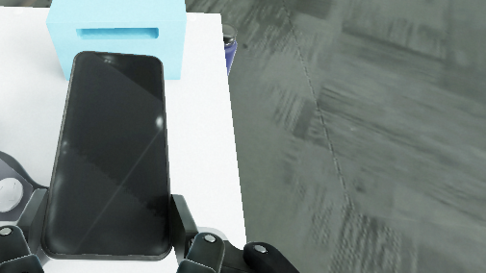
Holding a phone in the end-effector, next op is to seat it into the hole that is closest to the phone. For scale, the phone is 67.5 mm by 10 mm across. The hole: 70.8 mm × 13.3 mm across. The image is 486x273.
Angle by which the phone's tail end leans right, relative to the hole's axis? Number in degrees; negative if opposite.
1
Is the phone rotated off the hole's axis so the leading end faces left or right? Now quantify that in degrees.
1° left
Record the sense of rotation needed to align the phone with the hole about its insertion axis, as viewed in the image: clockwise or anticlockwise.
anticlockwise
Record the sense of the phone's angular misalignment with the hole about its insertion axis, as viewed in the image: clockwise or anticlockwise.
clockwise
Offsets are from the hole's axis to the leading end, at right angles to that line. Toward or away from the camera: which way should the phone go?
Away from the camera
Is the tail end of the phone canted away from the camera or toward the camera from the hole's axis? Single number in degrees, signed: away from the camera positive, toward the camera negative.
1
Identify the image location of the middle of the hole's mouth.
x=117, y=33
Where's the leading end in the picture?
x=119, y=56
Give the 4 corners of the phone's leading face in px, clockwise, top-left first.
x=81, y=49, x=156, y=54, x=155, y=62, x=82, y=57
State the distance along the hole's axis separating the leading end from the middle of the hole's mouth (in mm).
33.1
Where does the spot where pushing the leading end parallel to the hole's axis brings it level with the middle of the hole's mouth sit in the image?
x=121, y=27
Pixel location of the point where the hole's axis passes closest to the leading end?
x=114, y=62
